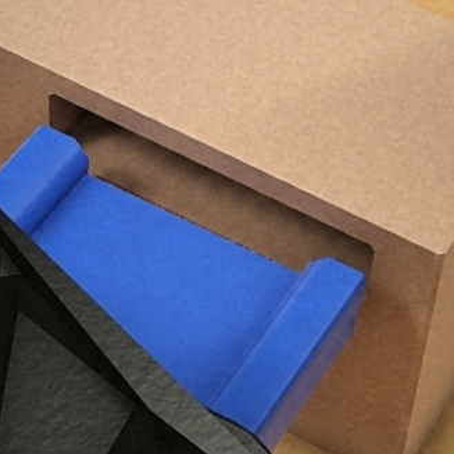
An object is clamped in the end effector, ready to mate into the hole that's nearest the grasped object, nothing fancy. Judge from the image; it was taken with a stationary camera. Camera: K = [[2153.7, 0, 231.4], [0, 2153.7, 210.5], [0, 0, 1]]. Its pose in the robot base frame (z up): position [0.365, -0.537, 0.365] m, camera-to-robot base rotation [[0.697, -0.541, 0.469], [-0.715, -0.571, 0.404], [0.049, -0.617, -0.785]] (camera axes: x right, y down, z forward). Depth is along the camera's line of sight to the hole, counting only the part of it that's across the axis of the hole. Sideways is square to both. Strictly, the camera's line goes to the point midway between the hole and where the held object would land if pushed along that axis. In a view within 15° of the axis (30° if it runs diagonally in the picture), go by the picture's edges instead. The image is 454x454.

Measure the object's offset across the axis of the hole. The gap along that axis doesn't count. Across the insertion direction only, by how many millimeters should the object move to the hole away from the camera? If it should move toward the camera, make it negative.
+2.3 mm

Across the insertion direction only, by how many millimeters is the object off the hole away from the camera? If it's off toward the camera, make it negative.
-2.3 mm

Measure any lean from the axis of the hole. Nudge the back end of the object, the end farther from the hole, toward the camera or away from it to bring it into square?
Away from it

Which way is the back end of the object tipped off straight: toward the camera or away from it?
The back end is tipped toward the camera.

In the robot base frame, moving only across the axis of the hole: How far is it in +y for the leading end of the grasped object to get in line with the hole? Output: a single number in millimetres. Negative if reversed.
2.3

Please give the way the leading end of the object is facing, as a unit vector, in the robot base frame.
[0.96, 0.27, -0.11]

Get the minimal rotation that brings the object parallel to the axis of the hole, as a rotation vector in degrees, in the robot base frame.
[2, -6, -1]

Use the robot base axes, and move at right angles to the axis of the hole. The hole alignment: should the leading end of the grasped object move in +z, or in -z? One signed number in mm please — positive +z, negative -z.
-1.6

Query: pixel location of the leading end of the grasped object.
(196, 227)

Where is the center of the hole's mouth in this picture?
(206, 197)

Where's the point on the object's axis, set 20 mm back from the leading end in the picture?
(136, 302)

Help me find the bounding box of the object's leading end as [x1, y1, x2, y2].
[36, 121, 368, 334]

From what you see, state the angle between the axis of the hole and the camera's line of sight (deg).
56°

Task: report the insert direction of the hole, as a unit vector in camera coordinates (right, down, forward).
[0.50, -0.67, 0.56]

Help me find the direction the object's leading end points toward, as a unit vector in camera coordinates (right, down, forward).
[0.47, -0.60, 0.65]

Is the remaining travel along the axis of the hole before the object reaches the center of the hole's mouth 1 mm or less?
No

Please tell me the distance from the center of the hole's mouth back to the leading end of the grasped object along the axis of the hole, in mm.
7.5 mm

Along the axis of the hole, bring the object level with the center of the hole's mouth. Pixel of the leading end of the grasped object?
(218, 197)
